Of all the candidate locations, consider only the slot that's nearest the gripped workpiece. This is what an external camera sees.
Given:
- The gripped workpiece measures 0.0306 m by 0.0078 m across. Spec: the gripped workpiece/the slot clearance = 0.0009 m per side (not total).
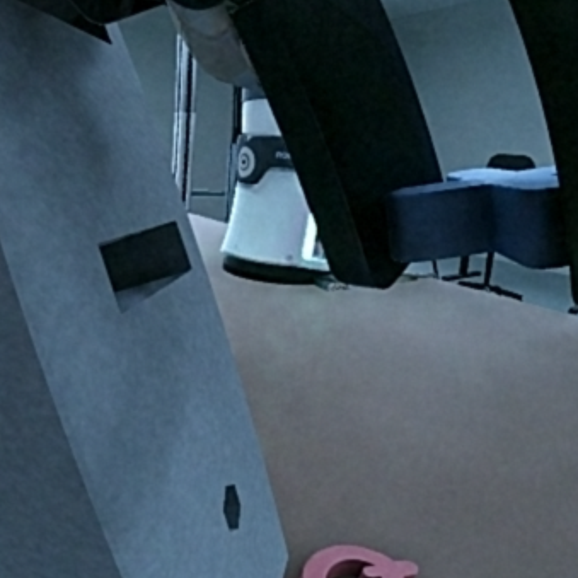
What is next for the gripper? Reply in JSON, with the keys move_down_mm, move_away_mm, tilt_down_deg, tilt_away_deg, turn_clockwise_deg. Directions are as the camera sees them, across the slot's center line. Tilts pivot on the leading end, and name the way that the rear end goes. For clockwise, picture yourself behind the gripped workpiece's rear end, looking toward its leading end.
{"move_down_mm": -5.9, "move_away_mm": 9.5, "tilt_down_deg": -11, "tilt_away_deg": -7, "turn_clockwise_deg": 4}
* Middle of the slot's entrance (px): [153, 259]
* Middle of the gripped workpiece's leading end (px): [388, 227]
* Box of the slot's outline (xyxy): [97, 220, 192, 314]
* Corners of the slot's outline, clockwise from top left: [97, 243], [175, 220], [192, 269], [120, 314]
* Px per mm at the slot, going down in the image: 6.5
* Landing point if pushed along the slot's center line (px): [140, 305]
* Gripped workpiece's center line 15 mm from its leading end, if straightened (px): [497, 184]
